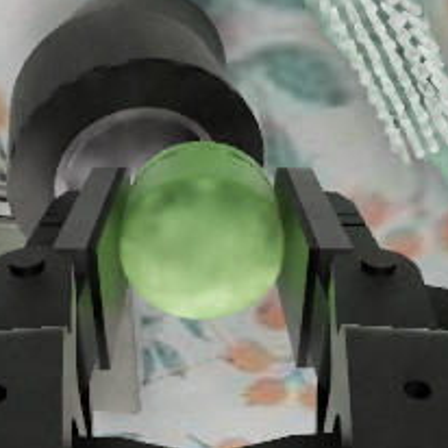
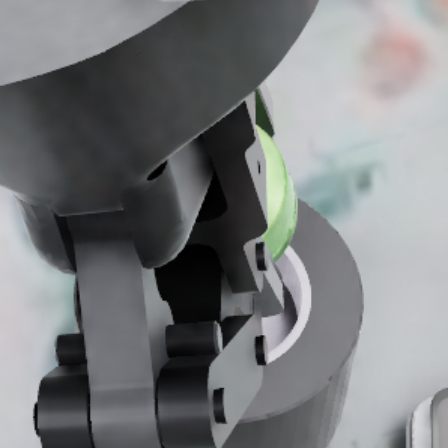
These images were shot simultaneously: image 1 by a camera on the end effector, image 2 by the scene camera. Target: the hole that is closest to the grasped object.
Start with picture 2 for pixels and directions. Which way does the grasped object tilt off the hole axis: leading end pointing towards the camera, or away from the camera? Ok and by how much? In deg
away, 16°
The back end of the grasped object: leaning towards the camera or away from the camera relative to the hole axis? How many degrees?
towards, 16°
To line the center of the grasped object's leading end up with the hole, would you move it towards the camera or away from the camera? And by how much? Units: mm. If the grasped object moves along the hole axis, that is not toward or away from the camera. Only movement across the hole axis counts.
towards, 10 mm
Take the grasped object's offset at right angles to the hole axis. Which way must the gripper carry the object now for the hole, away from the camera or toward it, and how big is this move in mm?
Toward the camera, 10 mm.
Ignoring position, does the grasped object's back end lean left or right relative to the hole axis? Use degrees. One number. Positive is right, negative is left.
-9
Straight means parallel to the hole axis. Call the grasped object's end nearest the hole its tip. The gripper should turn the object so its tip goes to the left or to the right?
So the tip goes to the left.
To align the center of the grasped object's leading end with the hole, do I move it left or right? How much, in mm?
right, 1 mm
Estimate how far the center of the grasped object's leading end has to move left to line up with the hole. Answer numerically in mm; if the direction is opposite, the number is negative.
-1
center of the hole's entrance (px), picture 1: (139, 183)
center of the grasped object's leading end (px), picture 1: (201, 212)
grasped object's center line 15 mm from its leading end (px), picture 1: (202, 249)
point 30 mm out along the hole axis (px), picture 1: (168, 278)
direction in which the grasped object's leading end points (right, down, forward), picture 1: [-0.11, -0.48, 0.87]
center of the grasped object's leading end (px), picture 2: (219, 212)
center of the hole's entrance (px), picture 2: (218, 293)
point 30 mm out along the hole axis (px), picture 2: (226, 208)
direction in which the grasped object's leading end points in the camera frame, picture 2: [0.17, 0.32, 0.93]
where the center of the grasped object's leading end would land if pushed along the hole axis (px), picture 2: (216, 248)
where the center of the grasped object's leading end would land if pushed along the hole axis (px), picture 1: (186, 177)
